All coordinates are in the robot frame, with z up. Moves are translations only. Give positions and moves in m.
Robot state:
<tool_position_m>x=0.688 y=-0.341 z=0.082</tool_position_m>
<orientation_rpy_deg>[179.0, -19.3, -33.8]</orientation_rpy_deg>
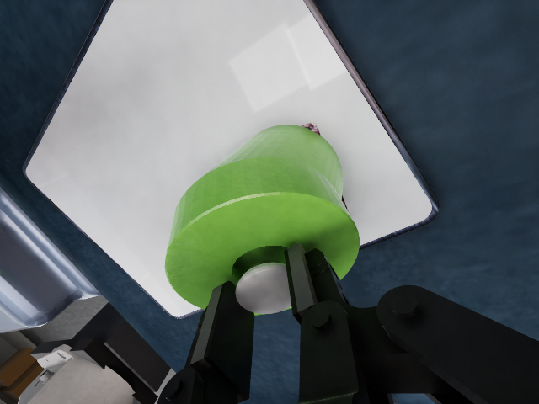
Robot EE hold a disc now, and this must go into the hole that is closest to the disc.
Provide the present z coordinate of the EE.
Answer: 0.082
